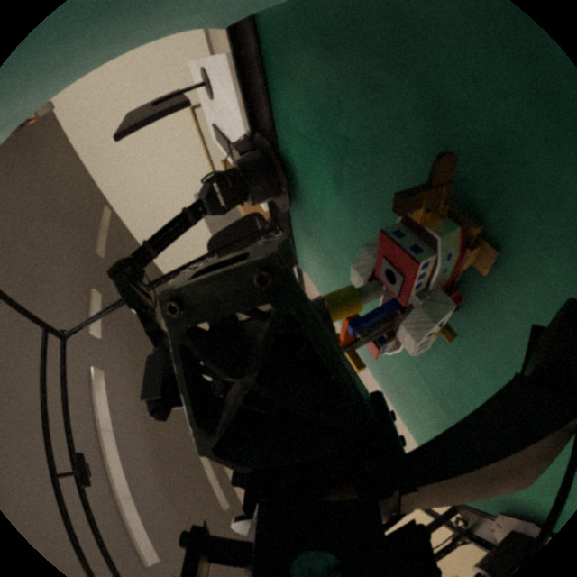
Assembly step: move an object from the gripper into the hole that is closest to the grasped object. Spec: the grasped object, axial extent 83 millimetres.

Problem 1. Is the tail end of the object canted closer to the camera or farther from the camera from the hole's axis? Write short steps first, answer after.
If it were straight, the object would be seen about 63° from end-on
It's seen about 71° from end-on
Its tail end leans 71 - 63 = 8° farther from the camera, so its leading end points closer to the camera
Answer: Farther
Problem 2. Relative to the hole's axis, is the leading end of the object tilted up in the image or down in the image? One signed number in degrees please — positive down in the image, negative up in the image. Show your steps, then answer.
Leading end at [380, 287]
30 mm back along its center line: [346, 301]
If it were straight, that would be at [349, 304]
The difference has a component of 4.0 px up in the image
At about 1.33 px/mm, that's 4.0 / 1.33 = 3.0 mm
Its tail end leans asin(3.0 / 30) = 6° that way, so its leading end points down in the image
Answer: +6
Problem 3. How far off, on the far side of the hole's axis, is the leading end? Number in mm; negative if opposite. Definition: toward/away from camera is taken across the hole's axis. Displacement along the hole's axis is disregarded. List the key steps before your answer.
Leading end at [380, 287], hole at [390, 276]
Gap along the axis ≈ 17.0 mm
Pushed straight in, it lands at [396, 278]
Its miss has a component of 4.6 px closer to the camera
Scale that way ≈ 0.61 px/mm
Offset = 4.6 / 0.61 = 7.5 mm
Answer: -7.5
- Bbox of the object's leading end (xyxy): [377, 280, 384, 295]
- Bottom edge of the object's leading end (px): [383, 295]
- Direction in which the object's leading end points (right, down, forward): [0.93, -0.36, -0.02]
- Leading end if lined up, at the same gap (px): [374, 285]
